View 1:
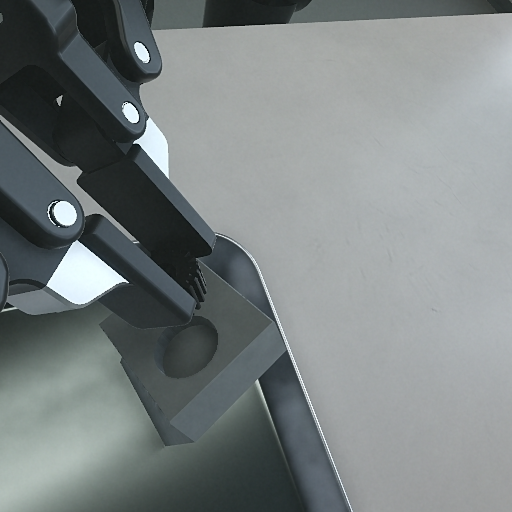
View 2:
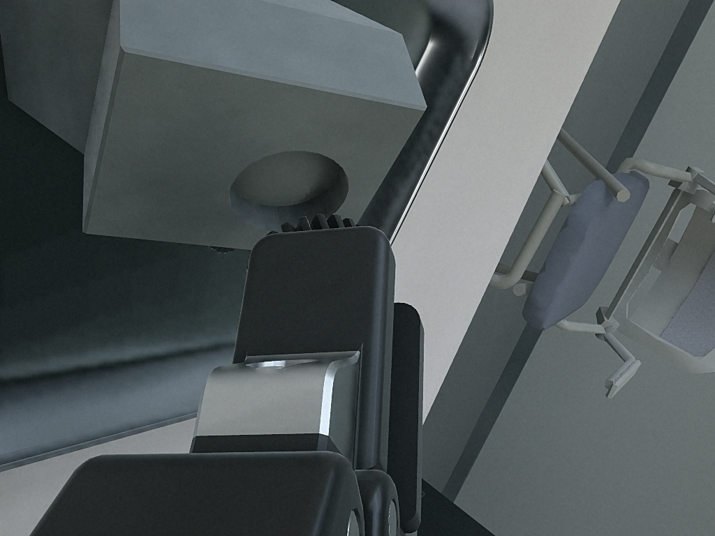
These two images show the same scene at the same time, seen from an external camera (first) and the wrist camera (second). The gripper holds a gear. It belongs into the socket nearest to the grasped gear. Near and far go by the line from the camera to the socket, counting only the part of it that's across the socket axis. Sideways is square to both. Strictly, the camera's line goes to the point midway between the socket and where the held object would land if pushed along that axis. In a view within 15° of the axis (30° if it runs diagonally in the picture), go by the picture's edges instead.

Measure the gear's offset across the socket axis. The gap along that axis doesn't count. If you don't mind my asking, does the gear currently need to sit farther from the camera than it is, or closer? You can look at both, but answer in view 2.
farther
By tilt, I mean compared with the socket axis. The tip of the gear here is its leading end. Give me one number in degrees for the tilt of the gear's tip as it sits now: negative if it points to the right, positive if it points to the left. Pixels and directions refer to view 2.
+7°
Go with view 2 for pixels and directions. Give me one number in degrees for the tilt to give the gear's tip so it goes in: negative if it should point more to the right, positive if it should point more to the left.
-7°
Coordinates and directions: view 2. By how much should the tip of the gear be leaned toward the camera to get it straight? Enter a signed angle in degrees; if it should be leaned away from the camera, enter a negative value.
2°
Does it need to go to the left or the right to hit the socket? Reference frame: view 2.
left
